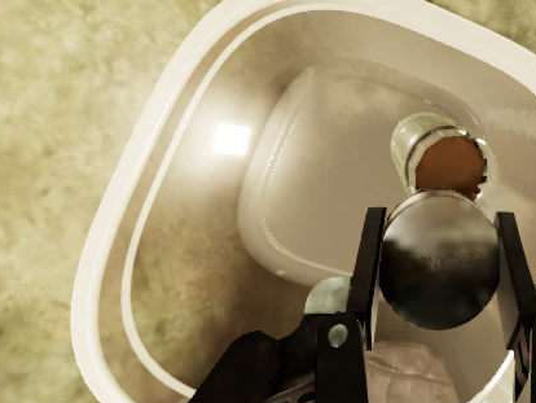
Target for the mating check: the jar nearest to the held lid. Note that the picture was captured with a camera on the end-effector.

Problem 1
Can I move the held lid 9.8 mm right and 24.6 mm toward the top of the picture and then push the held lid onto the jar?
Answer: Not yet. Tilt the held lid's tail end 8° right and 10° toward the bottom of the picture, pivoting on its leading end. Then make that move, and guide it straight on.
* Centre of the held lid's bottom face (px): (437, 248)
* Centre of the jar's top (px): (456, 177)
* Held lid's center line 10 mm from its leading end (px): (439, 256)
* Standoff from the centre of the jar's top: 7.6 mm
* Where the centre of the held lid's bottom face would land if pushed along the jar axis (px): (433, 240)
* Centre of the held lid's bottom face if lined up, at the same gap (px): (461, 182)
